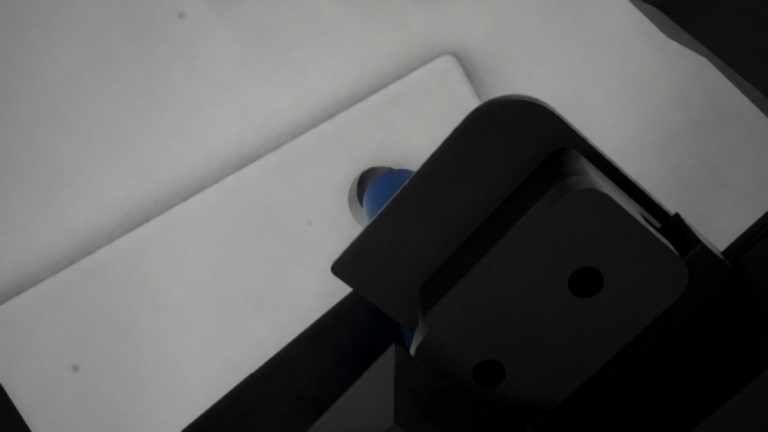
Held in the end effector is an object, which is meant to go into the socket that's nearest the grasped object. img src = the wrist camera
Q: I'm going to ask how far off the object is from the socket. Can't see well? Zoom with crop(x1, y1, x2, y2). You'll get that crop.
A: crop(290, 90, 490, 290)
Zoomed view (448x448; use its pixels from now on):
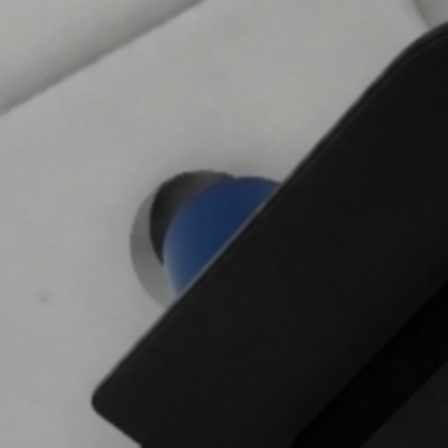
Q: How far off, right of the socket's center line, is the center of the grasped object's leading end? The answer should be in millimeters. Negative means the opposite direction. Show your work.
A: Leading end at (239, 243), socket at (206, 246)
Gap along the axis ≈ 12.6 mm
Pushed straight in, it lands at (250, 223)
Its miss has a component of 43.6 px right
Scale that way ≈ 9.05 px/mm
Offset = 43.6 / 9.05 = 4.8 mm
Answer: 4.8
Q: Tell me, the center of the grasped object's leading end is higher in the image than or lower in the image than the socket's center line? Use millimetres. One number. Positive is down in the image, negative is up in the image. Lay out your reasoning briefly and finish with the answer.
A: Leading end at (239, 243), socket at (206, 246)
Gap along the axis ≈ 12.6 mm
Pushed straight in, it lands at (250, 223)
Its miss has a component of 23.7 px up in the image
Scale that way ≈ 8.96 px/mm
Offset = 23.7 / 8.96 = 2.6 mm
Answer: -2.6
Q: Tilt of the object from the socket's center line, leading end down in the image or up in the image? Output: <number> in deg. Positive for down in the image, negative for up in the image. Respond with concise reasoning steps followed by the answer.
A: Leading end at (239, 243)
10 mm back along its center line: (260, 294)
If it were straight, that would be at (230, 261)
The difference has a component of 34.0 px down in the image
At about 10.04 px/mm, that's 34.0 / 10.04 = 3.4 mm
Its rear end leans asin(3.4 / 10) = 20° that way, so its leading end points up in the image
Answer: -20
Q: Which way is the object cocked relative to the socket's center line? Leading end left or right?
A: left
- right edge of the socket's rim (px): (283, 248)
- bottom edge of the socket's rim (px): (206, 321)
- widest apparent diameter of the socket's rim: 153 px
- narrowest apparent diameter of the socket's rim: 148 px
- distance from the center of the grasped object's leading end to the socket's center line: 5.5 mm
